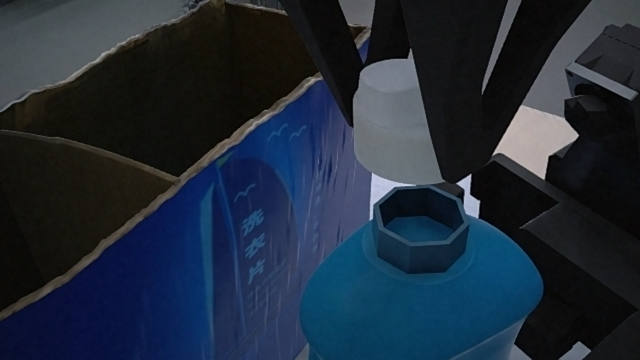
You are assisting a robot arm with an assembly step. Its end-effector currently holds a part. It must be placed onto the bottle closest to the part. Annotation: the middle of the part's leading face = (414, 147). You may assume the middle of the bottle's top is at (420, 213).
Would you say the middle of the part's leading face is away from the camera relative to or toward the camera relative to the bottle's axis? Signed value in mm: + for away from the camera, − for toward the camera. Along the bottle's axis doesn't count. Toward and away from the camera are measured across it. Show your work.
Bottom at (414, 147), bottle at (420, 213)
Gap along the axis ≈ 19.9 mm
Pushed straight on, it lands at (409, 205)
Its miss has a component of 7.3 px away from the camera
Scale that way ≈ 2.35 px/mm
Offset = 7.3 / 2.35 = 3.1 mm
Answer: 3.1
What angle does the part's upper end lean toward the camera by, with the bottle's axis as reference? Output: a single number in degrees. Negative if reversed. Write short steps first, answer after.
Bottom at (414, 147)
10 mm back along its center line: (417, 114)
If it were straight, that would be at (417, 114)
The difference has a component of 0.2 px away from the camera
At about 2.16 px/mm, that's 0.2 / 2.16 = 0.1 mm
Its upper end leans asin(0.1 / 10) = 1° that way, so its bottom points toward the camera
Answer: -1
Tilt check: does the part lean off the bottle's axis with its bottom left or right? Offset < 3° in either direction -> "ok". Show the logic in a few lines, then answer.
Bottom at (414, 147)
10 mm back along its center line: (417, 114)
If it were straight, that would be at (417, 114)
The difference has a component of 0.5 px left
At about 4.02 px/mm, that's 0.5 / 4.02 = 0.1 mm
Its upper end leans asin(0.1 / 10) = 1° that way, so its bottom points right
Answer: ok
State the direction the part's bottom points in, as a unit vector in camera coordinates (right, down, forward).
[0.02, 0.79, 0.61]
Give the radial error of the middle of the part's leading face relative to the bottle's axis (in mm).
4.6 mm
